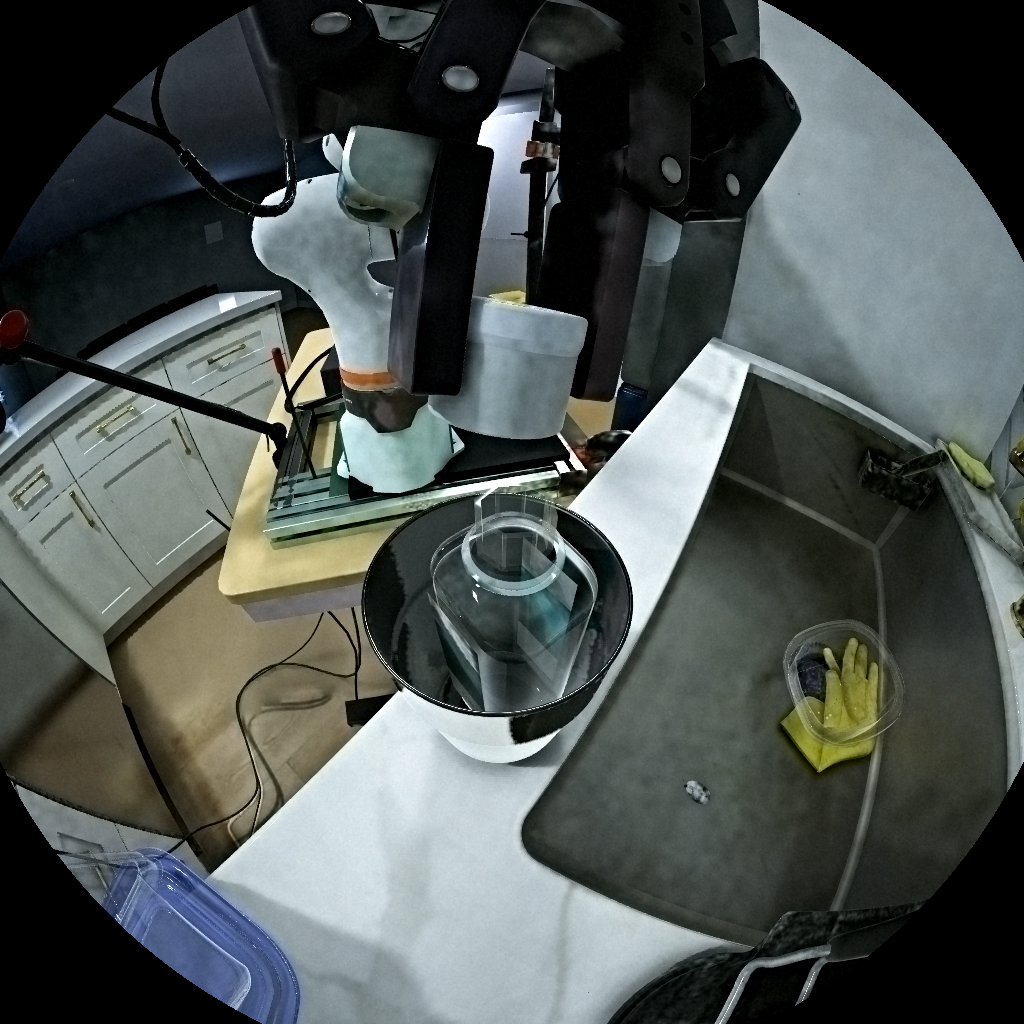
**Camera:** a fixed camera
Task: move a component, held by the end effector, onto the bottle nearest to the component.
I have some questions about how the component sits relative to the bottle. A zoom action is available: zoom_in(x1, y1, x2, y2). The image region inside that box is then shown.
zoom_in(300, 240, 640, 580)
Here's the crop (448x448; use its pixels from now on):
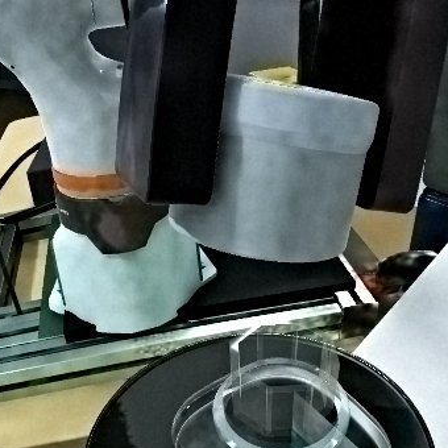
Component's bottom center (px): x=257, y=228
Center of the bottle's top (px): x=283, y=352
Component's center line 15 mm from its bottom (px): x=279, y=114
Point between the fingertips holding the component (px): x=253, y=192
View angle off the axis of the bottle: 47 degrees
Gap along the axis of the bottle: 23.1 mm
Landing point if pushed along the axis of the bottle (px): x=258, y=359

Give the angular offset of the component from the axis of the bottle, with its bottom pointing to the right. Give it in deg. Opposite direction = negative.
-9

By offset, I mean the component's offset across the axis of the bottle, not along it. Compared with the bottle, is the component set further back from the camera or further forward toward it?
Further forward

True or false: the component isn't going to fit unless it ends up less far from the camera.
False

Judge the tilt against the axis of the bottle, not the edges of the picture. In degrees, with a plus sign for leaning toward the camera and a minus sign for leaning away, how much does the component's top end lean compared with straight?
-12°

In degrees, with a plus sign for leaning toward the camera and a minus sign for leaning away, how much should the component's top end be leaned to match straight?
+12°

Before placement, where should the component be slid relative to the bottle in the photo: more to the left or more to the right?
It should be slid more to the right.

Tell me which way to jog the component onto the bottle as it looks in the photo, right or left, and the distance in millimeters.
Right, 4.0 millimeters
